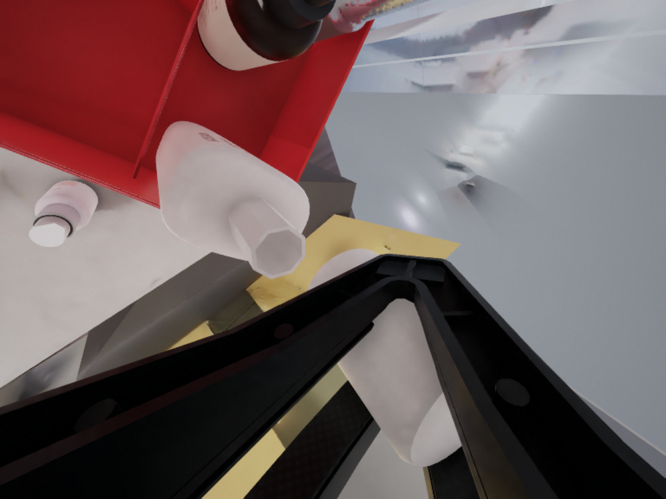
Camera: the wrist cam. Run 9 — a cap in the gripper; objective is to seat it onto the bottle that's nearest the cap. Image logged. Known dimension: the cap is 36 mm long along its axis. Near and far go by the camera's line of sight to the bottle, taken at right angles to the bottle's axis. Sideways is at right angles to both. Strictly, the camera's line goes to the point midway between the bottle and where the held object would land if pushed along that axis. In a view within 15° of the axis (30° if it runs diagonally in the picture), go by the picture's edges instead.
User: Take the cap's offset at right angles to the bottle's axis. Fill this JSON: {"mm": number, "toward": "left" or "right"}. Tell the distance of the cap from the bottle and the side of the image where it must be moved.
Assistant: {"mm": 7.4, "toward": "left"}

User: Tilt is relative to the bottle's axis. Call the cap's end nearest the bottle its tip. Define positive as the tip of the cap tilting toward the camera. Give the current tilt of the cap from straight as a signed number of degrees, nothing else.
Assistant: -7

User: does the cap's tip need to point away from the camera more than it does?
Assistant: no

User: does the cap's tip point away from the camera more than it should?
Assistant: yes
